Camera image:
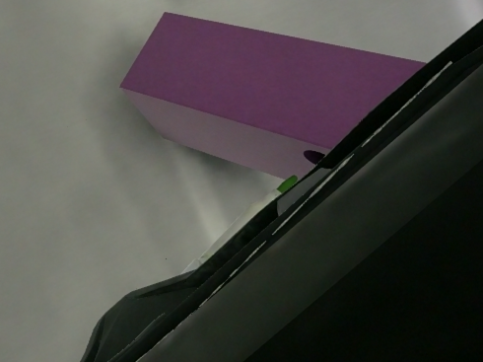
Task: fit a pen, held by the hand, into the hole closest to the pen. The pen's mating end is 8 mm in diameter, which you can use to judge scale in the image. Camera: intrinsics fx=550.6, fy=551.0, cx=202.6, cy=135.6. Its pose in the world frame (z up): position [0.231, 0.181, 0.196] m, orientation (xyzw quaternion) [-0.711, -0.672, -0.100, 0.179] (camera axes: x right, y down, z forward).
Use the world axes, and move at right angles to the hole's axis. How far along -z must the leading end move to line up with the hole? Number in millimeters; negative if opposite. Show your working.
Move right ≈ 4.3 mm, along [0.49, 0.73, 0.47]
Move farther from the camera ≈ -4.2 mm, along [0.26, 0.39, -0.88]
z: 4.3 × 0.47 + -4.2 × -0.88 = 5.7 mm
Answer: -5.7
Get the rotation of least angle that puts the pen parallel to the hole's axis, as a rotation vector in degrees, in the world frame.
[-4, -6, 15]
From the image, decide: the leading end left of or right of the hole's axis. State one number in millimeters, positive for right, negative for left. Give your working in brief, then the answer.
Leading end at (296, 176), hole at (321, 160)
Gap along the axis ≈ 5.8 mm
Pushed straight in, it lands at (304, 158)
Its miss has a component of 15.8 px left
Scale that way ≈ 3.64 px/mm
Offset = 15.8 / 3.64 = 4.3 mm
Answer: -4.3
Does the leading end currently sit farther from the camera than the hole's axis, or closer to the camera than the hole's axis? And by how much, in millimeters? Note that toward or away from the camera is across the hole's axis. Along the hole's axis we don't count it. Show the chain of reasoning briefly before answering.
Leading end at (296, 176), hole at (321, 160)
Gap along the axis ≈ 5.8 mm
Pushed straight in, it lands at (304, 158)
Its miss has a component of 5.2 px farther from the camera
Scale that way ≈ 1.24 px/mm
Offset = 5.2 / 1.24 = 4.2 mm
Answer: 4.2 mm farther
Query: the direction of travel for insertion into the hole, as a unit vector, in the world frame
[-0.83, 0.56, 0.00]
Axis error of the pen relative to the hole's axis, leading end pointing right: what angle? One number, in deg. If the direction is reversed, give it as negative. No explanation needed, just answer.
17
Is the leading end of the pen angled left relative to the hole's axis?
no
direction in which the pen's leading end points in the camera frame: [0.69, -0.69, 0.24]
